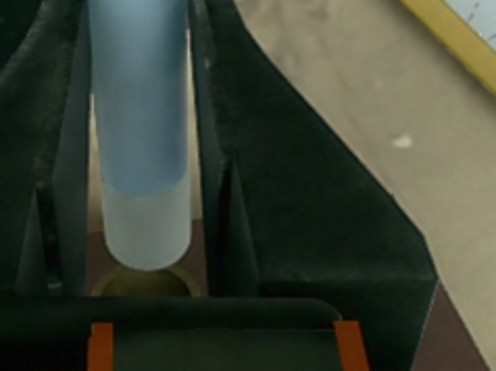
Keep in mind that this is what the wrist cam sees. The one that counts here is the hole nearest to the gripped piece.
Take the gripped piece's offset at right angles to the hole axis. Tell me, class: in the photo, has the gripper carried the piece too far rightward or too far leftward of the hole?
It has carried it too far rightward.
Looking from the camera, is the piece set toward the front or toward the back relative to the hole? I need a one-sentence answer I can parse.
It is set toward the back.
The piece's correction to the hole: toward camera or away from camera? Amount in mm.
Toward camera, 2.2 mm.
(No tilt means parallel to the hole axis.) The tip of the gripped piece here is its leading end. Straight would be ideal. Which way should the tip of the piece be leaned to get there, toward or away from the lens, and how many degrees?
Toward the lens, 4°
